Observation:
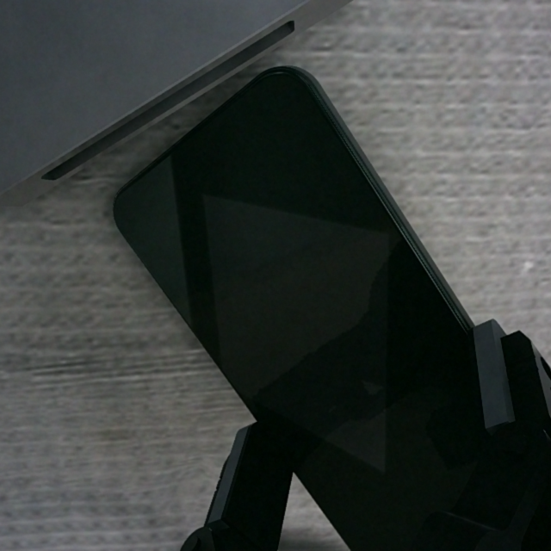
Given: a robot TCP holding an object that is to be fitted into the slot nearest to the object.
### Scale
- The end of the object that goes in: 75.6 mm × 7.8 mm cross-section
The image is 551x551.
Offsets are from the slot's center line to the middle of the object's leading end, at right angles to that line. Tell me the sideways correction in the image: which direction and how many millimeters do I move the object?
Left, 1 mm

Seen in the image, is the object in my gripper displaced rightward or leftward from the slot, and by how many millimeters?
Rightward, 1 mm

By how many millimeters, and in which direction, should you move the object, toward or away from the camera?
5 mm toward the camera

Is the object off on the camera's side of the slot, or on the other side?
the other side

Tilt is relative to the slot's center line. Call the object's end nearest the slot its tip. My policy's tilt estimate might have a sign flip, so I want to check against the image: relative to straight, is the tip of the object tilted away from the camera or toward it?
The tip is tilted toward the camera.

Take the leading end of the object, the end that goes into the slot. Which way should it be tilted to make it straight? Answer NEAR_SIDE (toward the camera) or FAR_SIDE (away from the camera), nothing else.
FAR_SIDE

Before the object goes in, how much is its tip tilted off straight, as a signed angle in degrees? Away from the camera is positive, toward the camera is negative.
-4°

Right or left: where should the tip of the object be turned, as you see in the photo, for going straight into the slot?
right
